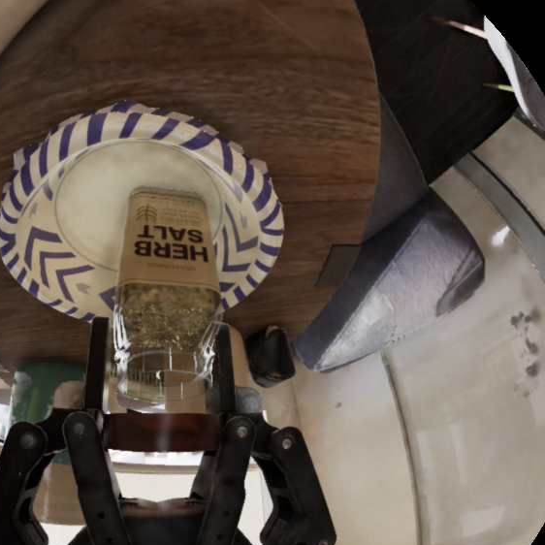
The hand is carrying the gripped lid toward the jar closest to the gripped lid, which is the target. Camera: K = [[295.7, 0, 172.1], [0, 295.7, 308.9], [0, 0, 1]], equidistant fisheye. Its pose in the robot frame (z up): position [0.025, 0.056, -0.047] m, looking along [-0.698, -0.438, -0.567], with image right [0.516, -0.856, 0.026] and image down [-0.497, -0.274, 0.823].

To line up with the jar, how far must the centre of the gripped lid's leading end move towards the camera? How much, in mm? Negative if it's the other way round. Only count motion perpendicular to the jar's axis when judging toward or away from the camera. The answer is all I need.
-1

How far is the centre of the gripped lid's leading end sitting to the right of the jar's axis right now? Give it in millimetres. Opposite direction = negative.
-2

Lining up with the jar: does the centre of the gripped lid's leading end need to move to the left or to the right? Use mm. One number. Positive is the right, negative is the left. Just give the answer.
2

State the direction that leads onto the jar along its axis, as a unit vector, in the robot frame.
[0.00, 0.00, -1.00]

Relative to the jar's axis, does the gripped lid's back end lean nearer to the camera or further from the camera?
further

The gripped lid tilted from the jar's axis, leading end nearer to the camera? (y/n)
yes

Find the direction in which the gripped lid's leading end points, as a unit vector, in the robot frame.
[0.16, 0.07, -0.98]

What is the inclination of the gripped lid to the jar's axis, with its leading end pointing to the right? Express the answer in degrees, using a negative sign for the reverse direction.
1
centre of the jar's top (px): (165, 387)
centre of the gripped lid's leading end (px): (161, 416)
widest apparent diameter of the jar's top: 95 px
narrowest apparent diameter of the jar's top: 32 px
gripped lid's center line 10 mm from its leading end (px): (161, 443)
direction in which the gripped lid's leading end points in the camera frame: [0.00, -0.91, 0.41]
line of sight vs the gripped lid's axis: 87°
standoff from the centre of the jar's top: 12 mm
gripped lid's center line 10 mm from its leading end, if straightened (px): (161, 443)
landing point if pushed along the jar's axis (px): (160, 387)
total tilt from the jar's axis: 10°
